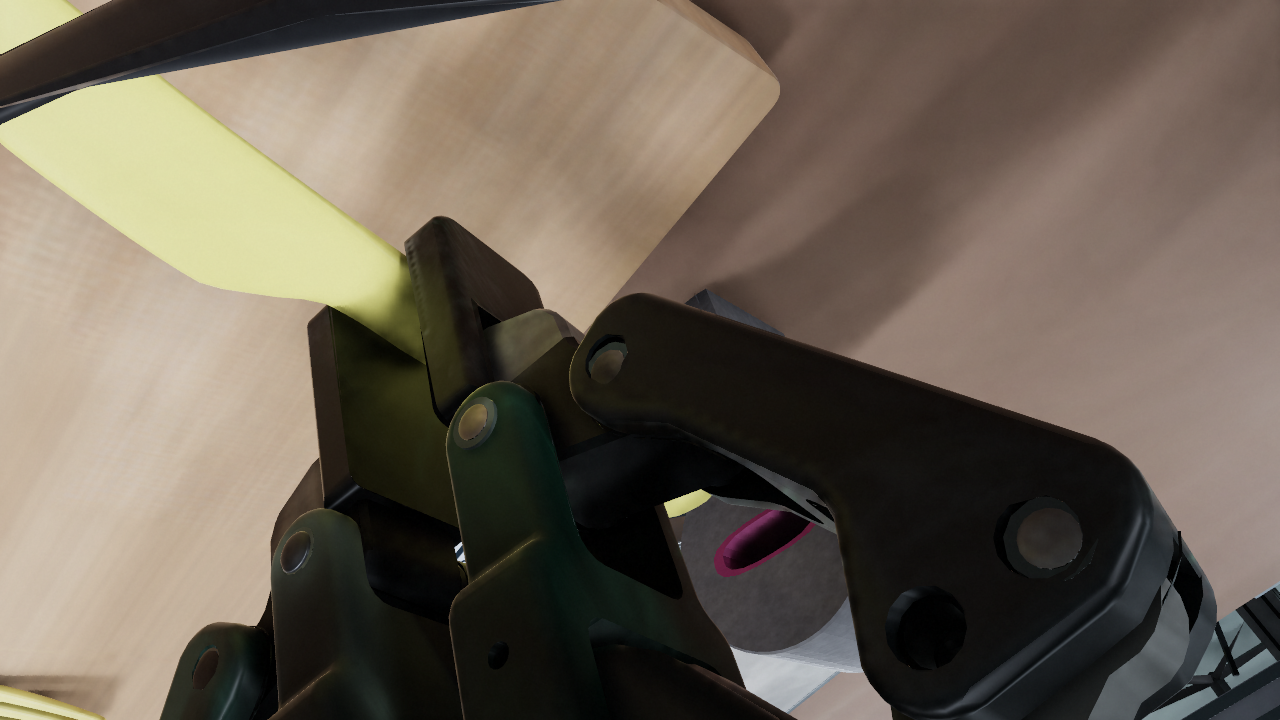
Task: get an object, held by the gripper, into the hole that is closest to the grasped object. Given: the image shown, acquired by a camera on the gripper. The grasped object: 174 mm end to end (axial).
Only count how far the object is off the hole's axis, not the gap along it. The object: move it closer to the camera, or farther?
Closer
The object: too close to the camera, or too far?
Too far
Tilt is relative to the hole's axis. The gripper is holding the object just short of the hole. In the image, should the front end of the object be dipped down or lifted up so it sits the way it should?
up
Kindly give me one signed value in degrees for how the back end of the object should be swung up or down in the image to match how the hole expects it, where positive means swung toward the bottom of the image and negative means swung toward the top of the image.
+9.8°
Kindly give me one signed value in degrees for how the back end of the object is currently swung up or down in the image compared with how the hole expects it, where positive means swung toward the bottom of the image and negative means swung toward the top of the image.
-9.8°
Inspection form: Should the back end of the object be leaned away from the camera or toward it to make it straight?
The back end should be leaned 5.6° away from the camera.
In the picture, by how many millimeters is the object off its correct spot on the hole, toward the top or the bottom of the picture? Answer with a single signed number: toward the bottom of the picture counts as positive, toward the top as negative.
-1.1 mm
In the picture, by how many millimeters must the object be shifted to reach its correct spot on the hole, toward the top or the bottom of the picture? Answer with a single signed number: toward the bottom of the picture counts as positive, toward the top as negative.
+1.1 mm
